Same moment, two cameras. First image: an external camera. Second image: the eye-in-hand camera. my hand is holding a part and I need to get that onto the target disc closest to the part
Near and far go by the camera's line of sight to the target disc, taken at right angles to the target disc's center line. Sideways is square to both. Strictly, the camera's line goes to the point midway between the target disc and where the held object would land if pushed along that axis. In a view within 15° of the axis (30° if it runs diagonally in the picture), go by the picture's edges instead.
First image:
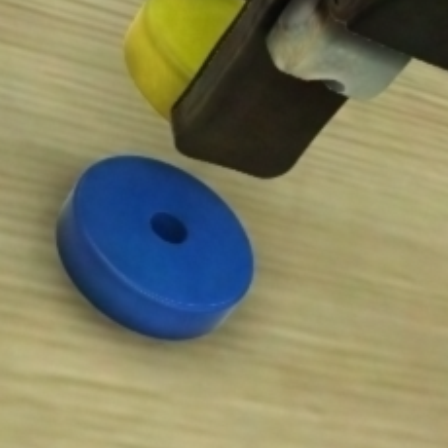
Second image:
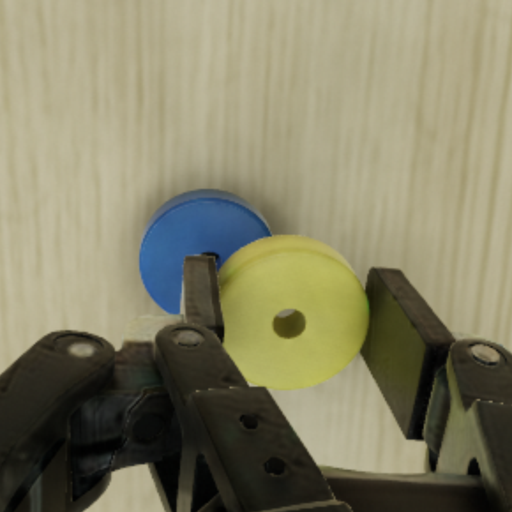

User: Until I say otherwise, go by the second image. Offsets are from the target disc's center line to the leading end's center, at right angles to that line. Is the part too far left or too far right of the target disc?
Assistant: right
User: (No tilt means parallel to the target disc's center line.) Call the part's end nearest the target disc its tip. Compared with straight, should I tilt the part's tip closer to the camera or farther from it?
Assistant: Farther from the camera.
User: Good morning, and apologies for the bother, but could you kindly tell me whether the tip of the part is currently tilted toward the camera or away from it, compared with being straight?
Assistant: Toward
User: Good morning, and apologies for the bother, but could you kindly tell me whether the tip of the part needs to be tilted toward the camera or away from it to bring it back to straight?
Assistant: Away
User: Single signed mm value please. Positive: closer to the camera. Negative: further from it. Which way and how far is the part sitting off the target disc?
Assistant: -5.7
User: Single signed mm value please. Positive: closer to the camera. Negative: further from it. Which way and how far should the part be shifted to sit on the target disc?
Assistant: 5.7
